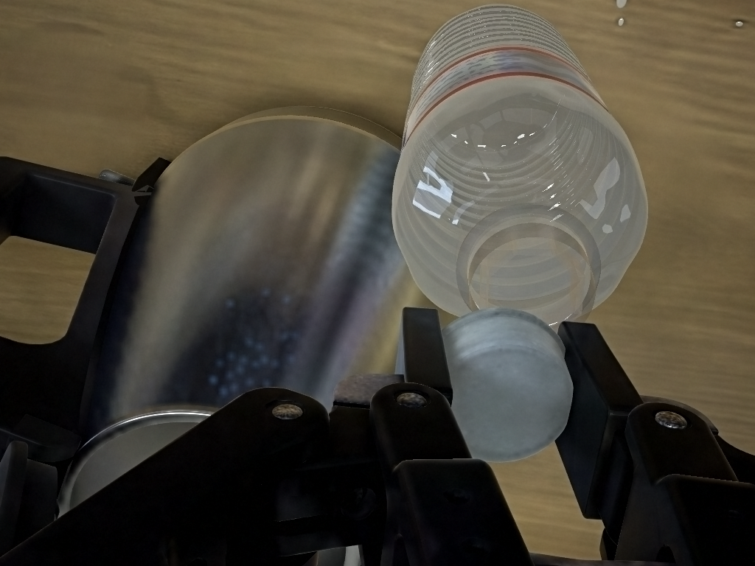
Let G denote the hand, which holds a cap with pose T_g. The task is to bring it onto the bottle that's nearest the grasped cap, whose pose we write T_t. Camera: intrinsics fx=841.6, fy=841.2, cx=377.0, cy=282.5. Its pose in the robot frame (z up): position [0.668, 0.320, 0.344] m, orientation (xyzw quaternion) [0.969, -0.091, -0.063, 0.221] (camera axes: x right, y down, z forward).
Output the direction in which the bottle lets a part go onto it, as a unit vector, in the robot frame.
[0.00, 0.00, -1.00]
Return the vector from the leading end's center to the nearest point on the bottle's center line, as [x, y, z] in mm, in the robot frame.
[9.5, 10.0, 0.0]
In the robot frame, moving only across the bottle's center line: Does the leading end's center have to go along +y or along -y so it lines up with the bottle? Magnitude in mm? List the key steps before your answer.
Move right ≈ 9.2 mm, along [1.00, -0.03, 0.00]
Move farther from the camera ≈ -10.3 mm, along [-0.03, -1.00, 0.00]
y: 9.2 × -0.03 + -10.3 × -1.0 = 10.0 mm
So: 10.0 mm +y
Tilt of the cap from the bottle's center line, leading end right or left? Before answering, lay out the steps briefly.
Leading end at (494, 372)
10 mm back along its center line: (501, 400)
If it were straight, that would be at (497, 401)
The difference has a component of 4.9 px right
At about 5.42 px/mm, that's 4.9 / 5.42 = 0.9 mm
Its rear end leans asin(0.9 / 10) = 5° that way, so its leading end points left
So: Left
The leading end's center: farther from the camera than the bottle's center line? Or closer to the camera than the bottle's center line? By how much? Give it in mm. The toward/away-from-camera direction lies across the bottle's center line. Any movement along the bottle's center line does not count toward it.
10.3 mm farther
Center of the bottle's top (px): (532, 295)
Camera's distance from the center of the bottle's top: 17.3 cm
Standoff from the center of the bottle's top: 11.1 mm
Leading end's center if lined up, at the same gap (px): (536, 321)
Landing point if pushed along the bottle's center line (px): (492, 344)
